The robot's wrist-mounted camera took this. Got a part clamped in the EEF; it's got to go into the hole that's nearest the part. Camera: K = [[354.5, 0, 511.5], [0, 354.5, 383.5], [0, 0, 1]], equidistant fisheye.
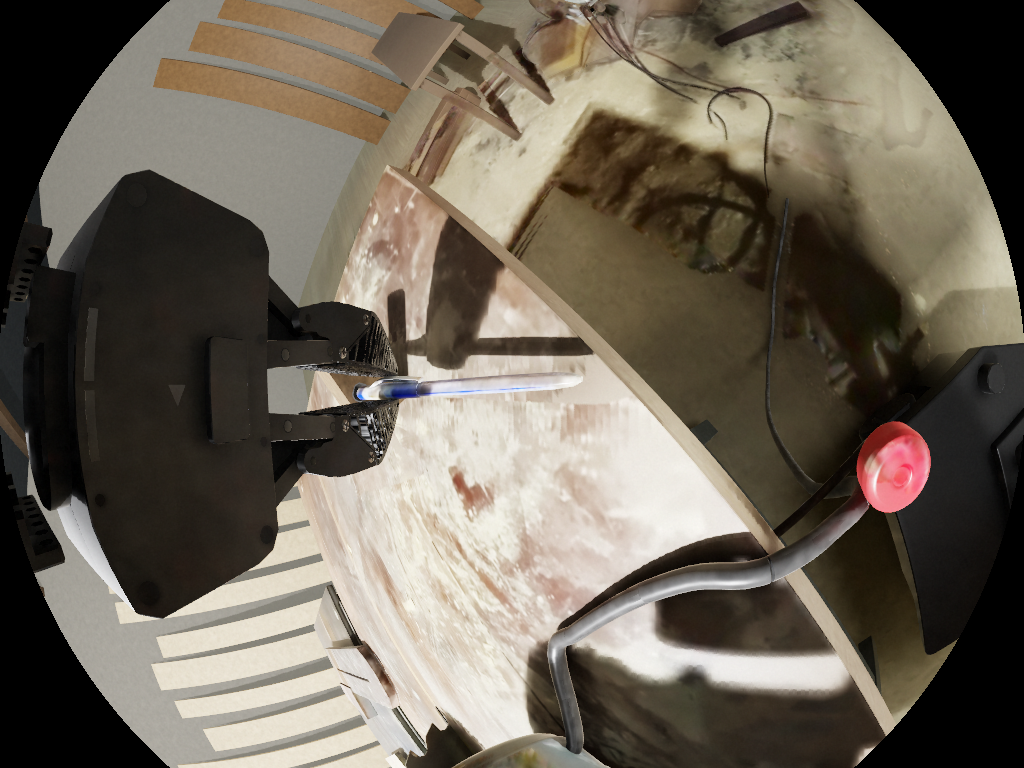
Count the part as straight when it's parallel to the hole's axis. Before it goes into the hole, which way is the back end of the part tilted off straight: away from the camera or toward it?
The back end is tilted 9° away from the camera.

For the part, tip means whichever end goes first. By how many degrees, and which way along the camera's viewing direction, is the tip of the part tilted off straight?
9° toward the camera

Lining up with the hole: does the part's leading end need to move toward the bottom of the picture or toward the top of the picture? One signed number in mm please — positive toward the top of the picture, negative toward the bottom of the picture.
0

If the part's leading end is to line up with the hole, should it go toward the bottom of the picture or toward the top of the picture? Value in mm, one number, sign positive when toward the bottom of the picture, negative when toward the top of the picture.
0

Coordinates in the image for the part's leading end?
(361, 392)

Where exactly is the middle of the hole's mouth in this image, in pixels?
(361, 392)

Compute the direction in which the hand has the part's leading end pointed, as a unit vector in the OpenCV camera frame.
[-0.83, 0.05, 0.56]

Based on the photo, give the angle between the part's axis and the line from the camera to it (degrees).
32°

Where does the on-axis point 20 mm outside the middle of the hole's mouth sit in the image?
(374, 392)

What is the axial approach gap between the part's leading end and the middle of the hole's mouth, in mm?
2 mm

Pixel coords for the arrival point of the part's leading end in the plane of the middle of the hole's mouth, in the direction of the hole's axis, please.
(359, 392)

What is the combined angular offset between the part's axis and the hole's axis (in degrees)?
9°
